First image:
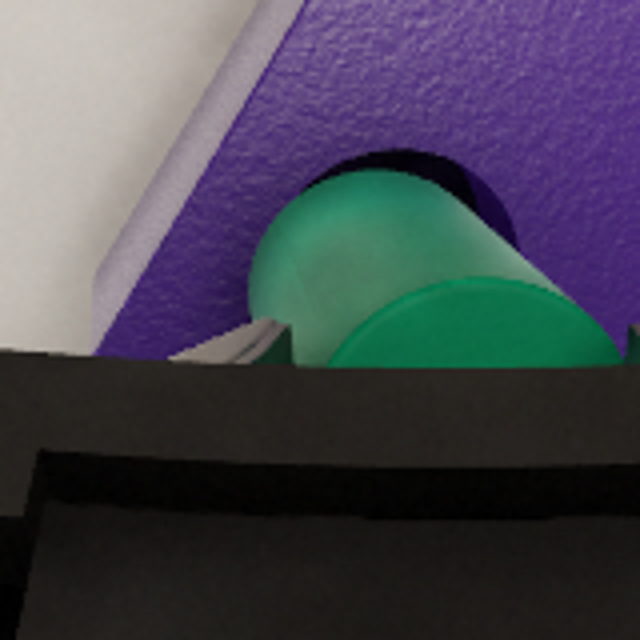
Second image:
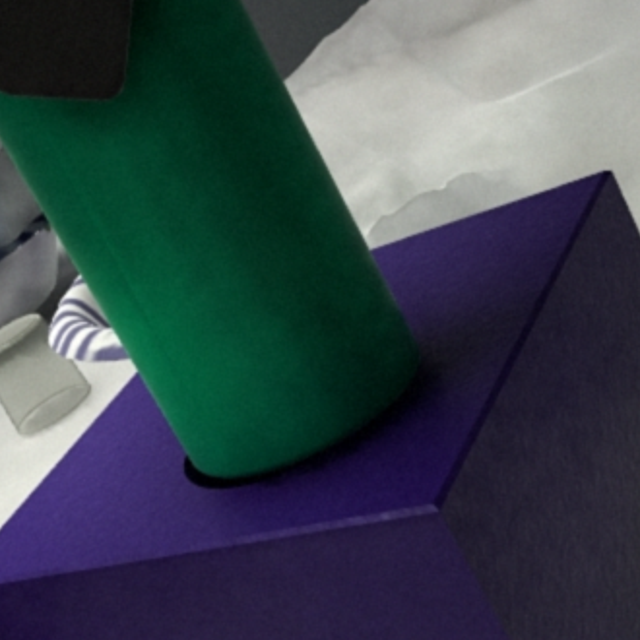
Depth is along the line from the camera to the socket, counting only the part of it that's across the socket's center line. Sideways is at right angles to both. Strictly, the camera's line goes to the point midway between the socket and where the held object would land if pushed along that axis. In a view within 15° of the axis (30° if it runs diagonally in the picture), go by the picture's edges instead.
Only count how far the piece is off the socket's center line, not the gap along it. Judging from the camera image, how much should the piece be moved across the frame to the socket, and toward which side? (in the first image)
3.4 mm toward the right
